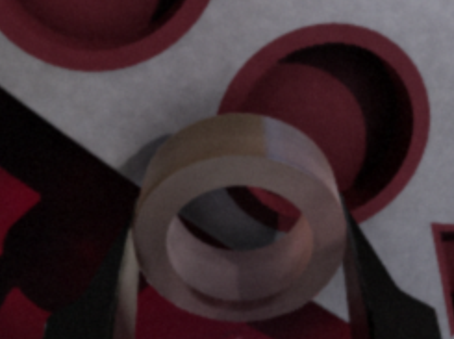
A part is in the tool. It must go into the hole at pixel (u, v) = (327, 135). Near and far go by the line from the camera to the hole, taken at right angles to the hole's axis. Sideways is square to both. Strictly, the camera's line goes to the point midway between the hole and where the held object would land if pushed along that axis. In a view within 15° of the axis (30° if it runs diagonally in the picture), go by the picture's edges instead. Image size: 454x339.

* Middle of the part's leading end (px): [239, 199]
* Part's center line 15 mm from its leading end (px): [239, 242]
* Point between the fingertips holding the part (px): [239, 205]
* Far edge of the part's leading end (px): [281, 265]
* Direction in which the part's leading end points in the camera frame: [-0.02, -0.44, 0.90]
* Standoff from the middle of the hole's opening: 8.4 mm
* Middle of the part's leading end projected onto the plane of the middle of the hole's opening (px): [233, 182]

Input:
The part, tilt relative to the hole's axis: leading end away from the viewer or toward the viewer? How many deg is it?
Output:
Toward, 1.0°
